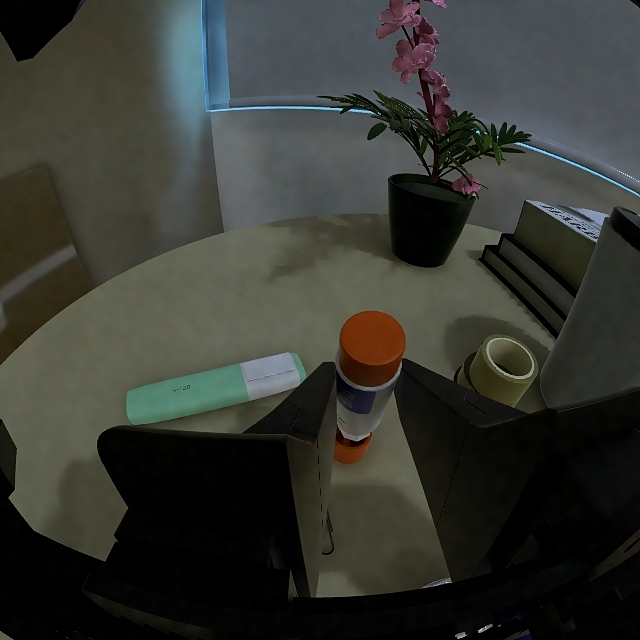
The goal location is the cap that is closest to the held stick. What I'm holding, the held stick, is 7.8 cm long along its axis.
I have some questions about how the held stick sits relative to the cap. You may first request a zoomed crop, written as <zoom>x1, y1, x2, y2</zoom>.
<zoom>260, 320, 420, 480</zoom>
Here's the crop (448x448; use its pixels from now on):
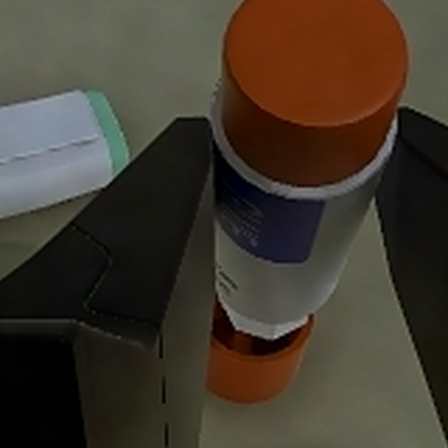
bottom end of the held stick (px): (267, 293)
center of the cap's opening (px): (254, 311)
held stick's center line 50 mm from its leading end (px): (293, 170)
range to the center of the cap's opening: 16.2 cm
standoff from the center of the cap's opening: 6 mm
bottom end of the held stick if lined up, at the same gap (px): (258, 293)
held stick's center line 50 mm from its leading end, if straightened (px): (312, 97)
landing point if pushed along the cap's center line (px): (263, 311)
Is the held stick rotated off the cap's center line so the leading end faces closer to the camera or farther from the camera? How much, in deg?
farther, 13°
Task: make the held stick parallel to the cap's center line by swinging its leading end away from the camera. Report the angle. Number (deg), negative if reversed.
-13
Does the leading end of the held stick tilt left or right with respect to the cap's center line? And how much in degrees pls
right, 1°
